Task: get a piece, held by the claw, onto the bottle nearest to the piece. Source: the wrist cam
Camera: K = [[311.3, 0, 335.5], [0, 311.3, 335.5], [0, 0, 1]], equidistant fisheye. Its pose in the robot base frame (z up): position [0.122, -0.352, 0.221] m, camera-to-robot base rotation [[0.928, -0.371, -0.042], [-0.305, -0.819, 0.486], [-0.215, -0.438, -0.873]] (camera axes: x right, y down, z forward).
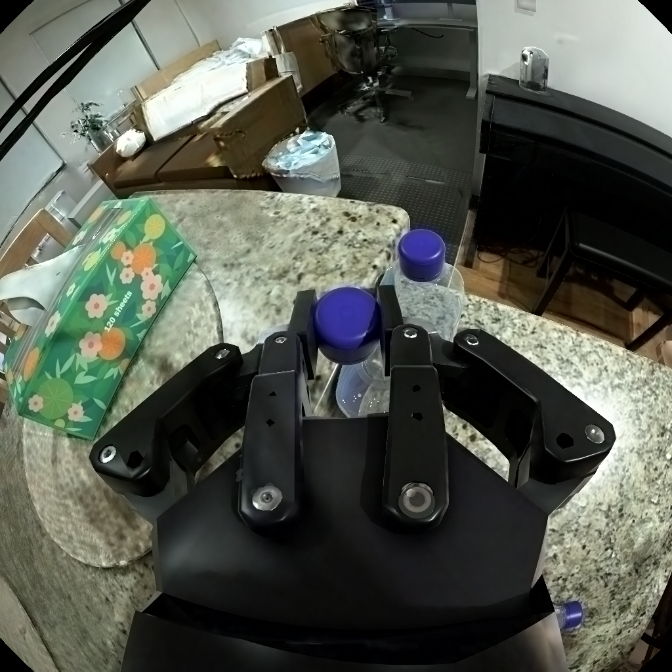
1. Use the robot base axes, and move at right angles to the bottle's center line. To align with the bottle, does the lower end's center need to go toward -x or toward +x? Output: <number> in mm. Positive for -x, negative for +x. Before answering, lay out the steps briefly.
Move to the right ≈ 14.4 mm, along [1.00, -0.09, 0.00]
Move away from the viewer ≈ -2.9 mm, along [0.09, 1.00, 0.00]
x: 14.4 × 1.0 + -2.9 × 0.09 = 14.1 mm
Answer: -14.1
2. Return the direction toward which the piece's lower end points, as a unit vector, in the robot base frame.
[-0.16, 0.06, -0.98]
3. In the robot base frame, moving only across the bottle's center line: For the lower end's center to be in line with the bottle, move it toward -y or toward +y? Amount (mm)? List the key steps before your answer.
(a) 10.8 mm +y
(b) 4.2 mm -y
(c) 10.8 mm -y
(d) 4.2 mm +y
Move to the right ≈ 14.4 mm, along [1.00, -0.09, 0.00]
Move away from the viewer ≈ -2.9 mm, along [0.09, 1.00, 0.00]
y: 14.4 × -0.09 + -2.9 × 1.0 = -4.2 mm
Answer: b
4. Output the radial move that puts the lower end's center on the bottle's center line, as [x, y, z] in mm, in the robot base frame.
[14.1, -4.2, 0.0]
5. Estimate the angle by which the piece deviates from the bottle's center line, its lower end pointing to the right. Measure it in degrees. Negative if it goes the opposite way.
-10
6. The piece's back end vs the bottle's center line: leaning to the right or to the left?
Right
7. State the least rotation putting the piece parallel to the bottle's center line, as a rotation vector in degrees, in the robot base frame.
[-3, -9, 0]
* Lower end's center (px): (347, 335)
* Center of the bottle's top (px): (382, 347)
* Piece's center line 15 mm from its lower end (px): (347, 319)
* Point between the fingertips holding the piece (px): (347, 309)
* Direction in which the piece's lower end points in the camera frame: [0.04, 0.45, 0.89]
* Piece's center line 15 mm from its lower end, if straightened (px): (341, 319)
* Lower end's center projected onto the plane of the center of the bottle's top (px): (353, 350)
